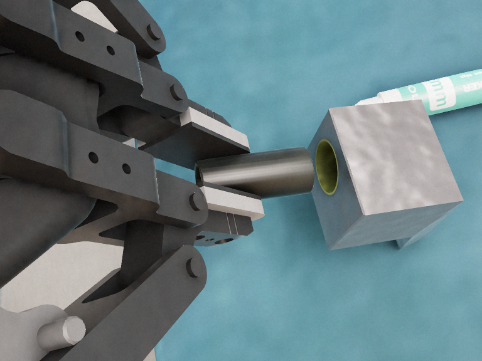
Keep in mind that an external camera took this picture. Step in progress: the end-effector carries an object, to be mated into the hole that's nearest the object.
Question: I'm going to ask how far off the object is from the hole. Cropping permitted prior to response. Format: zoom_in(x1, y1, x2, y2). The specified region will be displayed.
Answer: zoom_in(150, 100, 340, 290)
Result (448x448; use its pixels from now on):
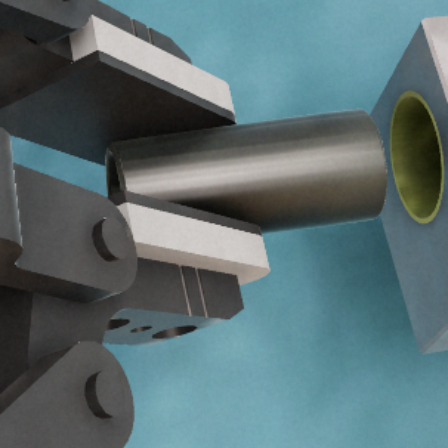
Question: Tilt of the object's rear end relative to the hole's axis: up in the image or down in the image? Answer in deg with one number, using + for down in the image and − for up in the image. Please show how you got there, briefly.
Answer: Leading end at (365, 164)
30 mm back along its center line: (177, 188)
If it were straight, that would be at (176, 187)
The difference has a component of 1.1 px down in the image
At about 6.72 px/mm, that's 1.1 / 6.72 = 0.2 mm
Its rear end leans asin(0.2 / 30) = 0° that way
=> 0
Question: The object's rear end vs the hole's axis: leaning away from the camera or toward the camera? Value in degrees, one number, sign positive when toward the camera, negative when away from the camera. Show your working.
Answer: Leading end at (365, 164)
30 mm back along its center line: (177, 188)
If it were straight, that would be at (176, 187)
The difference has a component of 0.5 px toward the camera
At about 1.24 px/mm, that's 0.5 / 1.24 = 0.4 mm
Its rear end leans asin(0.4 / 30) = 1° that way, so its leading end points away from the camera
=> 1
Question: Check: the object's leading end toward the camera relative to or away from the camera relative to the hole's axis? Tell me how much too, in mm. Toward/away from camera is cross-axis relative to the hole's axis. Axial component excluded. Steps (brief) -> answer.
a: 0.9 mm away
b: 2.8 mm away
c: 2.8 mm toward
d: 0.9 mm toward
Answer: Leading end at (365, 164), hole at (415, 157)
Gap along the axis ≈ 7.8 mm
Pushed straight in, it lands at (413, 158)
Its miss has a component of 2.2 px away from the camera
Scale that way ≈ 2.49 px/mm
Offset = 2.2 / 2.49 = 0.9 mm
=> a
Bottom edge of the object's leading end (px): (373, 219)
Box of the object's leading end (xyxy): [345, 108, 388, 219]
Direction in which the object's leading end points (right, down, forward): [0.97, -0.13, 0.23]
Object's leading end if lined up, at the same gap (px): (367, 163)
